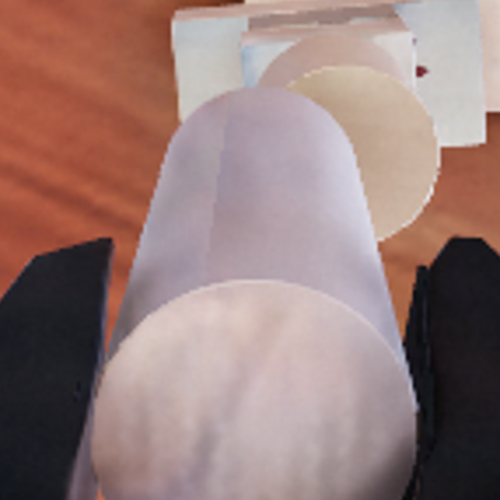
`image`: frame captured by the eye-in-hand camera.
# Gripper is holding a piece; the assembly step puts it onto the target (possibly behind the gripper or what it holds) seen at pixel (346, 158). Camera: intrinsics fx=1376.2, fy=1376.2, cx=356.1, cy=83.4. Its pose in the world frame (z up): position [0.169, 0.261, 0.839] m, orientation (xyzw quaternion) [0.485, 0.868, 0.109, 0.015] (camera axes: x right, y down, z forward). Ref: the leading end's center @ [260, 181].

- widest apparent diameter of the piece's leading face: 195 px
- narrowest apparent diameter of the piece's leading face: 187 px
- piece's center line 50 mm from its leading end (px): [257, 292]
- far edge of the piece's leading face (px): [275, 272]
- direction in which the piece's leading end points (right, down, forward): [-0.06, -0.19, 0.98]
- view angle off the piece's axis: 15.1 degrees
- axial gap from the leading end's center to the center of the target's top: 3.5 mm
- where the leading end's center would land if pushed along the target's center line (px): [259, 174]
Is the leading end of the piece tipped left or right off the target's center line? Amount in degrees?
right, 0.9 degrees
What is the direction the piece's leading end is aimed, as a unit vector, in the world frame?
[0.00, 0.02, -1.00]
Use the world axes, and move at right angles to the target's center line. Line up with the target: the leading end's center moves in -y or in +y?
+y
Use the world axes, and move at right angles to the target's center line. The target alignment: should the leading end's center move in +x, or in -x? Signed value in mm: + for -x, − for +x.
9.1
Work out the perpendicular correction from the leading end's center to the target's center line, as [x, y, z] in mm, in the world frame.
[-9.1, 10.1, 0.0]
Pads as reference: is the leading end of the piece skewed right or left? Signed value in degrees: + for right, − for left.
1.0
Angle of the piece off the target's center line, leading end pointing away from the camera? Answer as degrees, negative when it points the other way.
0.8
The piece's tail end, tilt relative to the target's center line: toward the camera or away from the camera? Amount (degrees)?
toward, 0.8 degrees
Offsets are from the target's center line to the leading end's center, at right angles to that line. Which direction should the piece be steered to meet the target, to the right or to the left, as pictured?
It should be steered to the right.
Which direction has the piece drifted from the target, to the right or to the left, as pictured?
It has drifted to the left.
